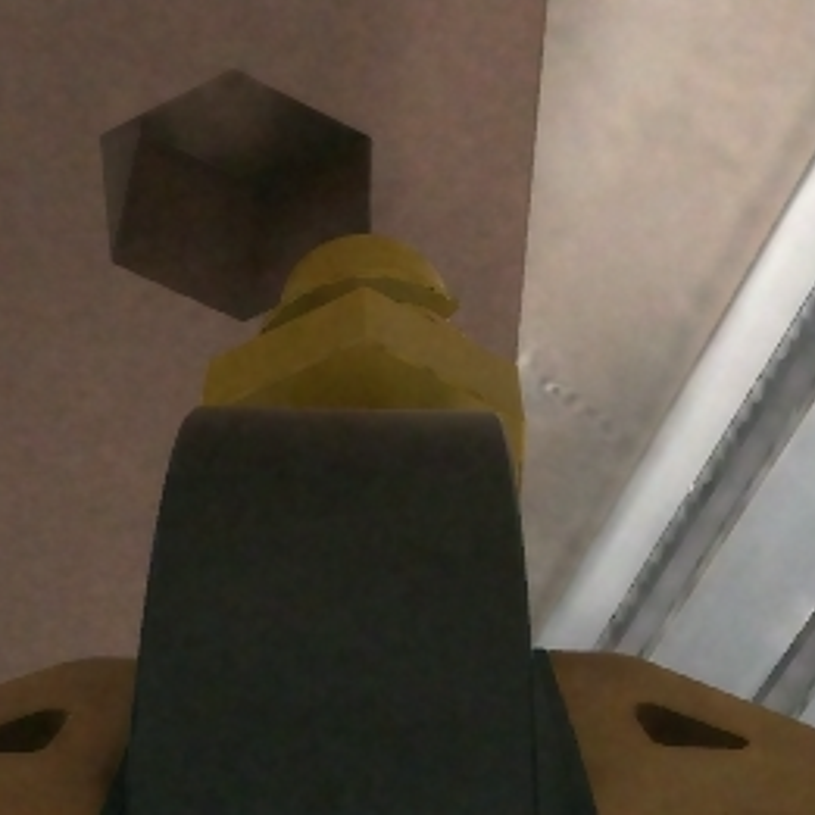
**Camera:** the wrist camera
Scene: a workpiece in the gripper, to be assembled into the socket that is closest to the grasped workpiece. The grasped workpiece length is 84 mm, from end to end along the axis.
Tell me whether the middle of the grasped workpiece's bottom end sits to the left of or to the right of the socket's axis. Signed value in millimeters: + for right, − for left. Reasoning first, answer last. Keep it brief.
Leading end at [364, 296], socket at [238, 201]
Gap along the axis ≈ 11.8 mm
Pushed straight in, it lands at [364, 223]
Its miss has a component of 126.5 px right
Scale that way ≈ 10.31 px/mm
Offset = 126.5 / 10.31 = 12.3 mm
Answer: 12.3
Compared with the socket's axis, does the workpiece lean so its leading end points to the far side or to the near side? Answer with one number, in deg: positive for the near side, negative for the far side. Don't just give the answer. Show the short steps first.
Leading end at [364, 296]
50 mm back along its center line: [357, 702]
If it were straight, that would be at [367, 762]
The difference has a component of 55.7 px to the near side
At about 10.24 px/mm, that's 55.7 / 10.24 = 5.4 mm
Its back end leans asin(5.4 / 50) = 6° that way, so its leading end points to the far side
Answer: -6
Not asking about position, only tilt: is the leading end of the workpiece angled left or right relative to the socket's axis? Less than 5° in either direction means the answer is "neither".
neither
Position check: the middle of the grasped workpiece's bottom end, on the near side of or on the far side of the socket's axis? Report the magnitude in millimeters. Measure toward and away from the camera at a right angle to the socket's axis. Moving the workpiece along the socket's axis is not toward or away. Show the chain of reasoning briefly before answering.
Leading end at [364, 296], socket at [238, 201]
Gap along the axis ≈ 11.8 mm
Pushed straight in, it lands at [364, 223]
Its miss has a component of 15.1 px to the far side
Scale that way ≈ 8.55 px/mm
Offset = 15.1 / 8.55 = 1.8 mm
Answer: 1.8 mm to the far side
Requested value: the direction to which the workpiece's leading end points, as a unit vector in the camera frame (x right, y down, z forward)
[-0.01, -0.45, 0.89]
